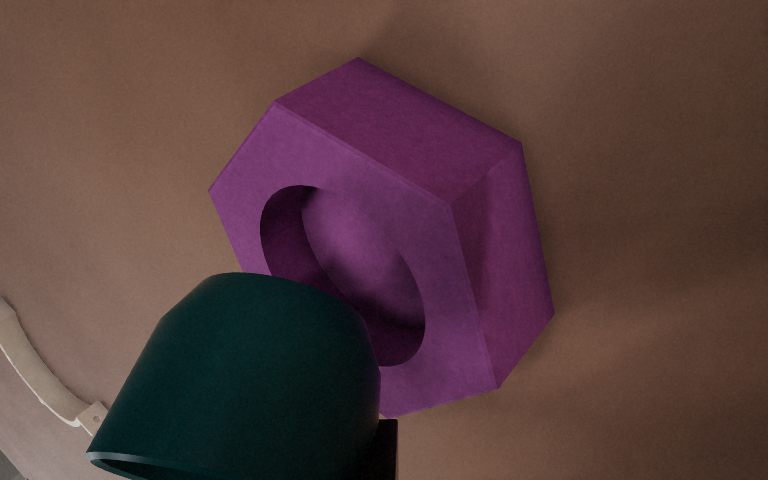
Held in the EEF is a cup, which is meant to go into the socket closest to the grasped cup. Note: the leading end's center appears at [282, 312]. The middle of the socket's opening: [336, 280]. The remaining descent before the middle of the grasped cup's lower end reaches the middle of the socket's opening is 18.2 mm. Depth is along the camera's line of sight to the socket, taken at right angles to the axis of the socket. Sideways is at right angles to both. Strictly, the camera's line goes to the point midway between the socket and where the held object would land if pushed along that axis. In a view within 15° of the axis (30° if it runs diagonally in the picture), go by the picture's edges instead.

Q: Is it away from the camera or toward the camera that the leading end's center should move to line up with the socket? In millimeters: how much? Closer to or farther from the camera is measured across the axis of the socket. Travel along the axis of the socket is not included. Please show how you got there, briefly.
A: Leading end at [282, 312], socket at [336, 280]
Gap along the axis ≈ 18.2 mm
Pushed straight in, it lands at [329, 274]
Its miss has a component of 1.9 px away from the camera
Scale that way ≈ 2.02 px/mm
Offset = 1.9 / 2.02 = 0.9 mm
=> toward, 0.9 mm

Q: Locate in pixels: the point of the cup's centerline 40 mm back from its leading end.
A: [237, 472]

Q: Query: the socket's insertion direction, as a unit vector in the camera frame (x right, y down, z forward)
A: [0.60, -0.50, 0.63]

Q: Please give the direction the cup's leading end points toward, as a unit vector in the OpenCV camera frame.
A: [0.19, -0.86, 0.47]

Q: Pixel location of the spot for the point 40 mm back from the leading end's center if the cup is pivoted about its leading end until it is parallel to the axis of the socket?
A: [155, 416]
